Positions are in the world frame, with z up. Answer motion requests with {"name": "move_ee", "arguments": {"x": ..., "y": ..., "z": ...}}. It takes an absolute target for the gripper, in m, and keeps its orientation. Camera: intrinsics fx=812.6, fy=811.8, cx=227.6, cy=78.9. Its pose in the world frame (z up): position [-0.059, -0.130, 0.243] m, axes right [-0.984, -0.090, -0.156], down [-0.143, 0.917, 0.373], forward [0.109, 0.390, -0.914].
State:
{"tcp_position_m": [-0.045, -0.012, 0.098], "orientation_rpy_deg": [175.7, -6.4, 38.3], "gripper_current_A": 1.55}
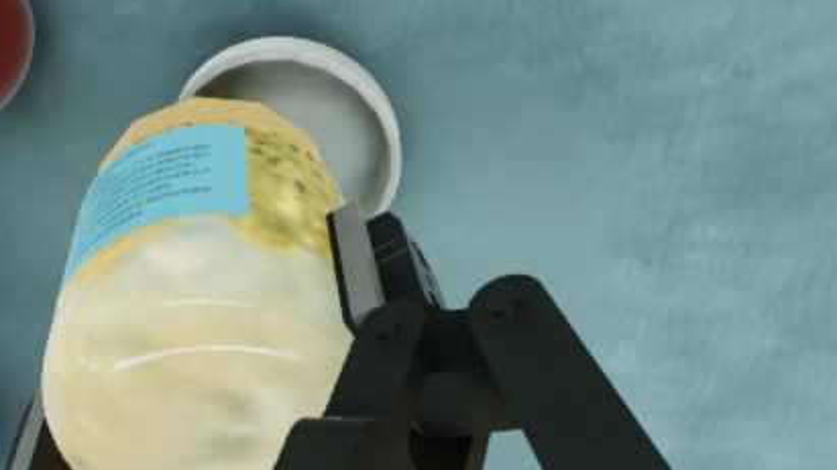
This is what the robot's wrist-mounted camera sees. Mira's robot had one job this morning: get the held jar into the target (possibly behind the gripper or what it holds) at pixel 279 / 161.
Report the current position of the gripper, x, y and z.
[-0.045, -0.012, 0.098]
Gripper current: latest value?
1.55 A
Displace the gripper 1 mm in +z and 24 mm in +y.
{"name": "move_ee", "arguments": {"x": -0.045, "y": 0.012, "z": 0.099}}
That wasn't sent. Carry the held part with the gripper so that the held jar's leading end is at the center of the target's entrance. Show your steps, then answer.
Now at [-0.045, -0.012, 0.098]
Move by [-0.015, 0.000, -0.027]
x: -0.045 - 0.015 = -0.060
y: -0.012 + 0.000 = -0.012
z: 0.098 - 0.027 = 0.071
Answer: {"name": "move_ee", "arguments": {"x": -0.060, "y": -0.012, "z": 0.071}}
